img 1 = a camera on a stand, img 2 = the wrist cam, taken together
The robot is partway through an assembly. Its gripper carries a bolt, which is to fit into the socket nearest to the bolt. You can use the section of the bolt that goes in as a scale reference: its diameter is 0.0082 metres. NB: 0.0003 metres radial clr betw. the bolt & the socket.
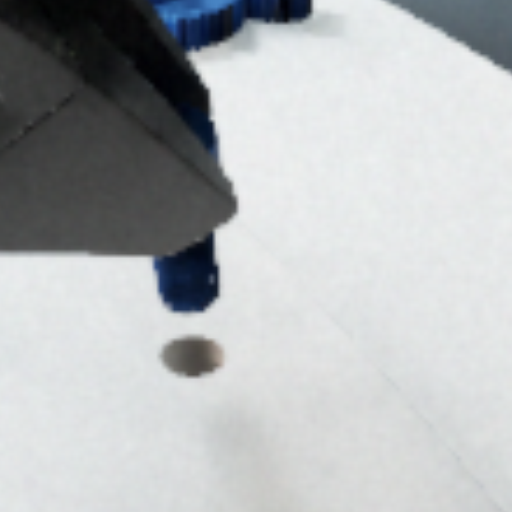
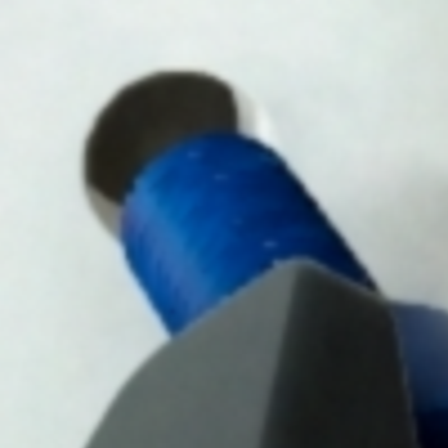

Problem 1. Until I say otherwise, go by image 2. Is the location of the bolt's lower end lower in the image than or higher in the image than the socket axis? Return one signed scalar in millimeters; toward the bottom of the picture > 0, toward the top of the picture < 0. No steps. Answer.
0.4
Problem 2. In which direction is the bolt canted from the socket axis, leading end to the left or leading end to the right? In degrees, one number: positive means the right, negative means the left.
-10
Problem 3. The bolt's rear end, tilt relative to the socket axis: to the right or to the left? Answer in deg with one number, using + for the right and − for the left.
10
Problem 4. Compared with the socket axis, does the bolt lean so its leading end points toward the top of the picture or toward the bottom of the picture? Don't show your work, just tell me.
up
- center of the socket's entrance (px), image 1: (193, 355)
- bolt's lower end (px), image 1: (190, 290)
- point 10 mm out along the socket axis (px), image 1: (192, 295)
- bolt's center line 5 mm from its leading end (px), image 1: (185, 266)
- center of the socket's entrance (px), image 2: (181, 166)
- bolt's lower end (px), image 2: (205, 213)
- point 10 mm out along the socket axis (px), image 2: (204, 200)
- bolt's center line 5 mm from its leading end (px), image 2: (239, 263)
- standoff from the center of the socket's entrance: 11.0 mm
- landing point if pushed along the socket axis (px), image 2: (179, 174)
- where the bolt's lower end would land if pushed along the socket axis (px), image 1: (190, 356)
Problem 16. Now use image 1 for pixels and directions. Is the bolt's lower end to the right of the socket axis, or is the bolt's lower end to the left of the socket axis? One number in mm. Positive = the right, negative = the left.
-0.4
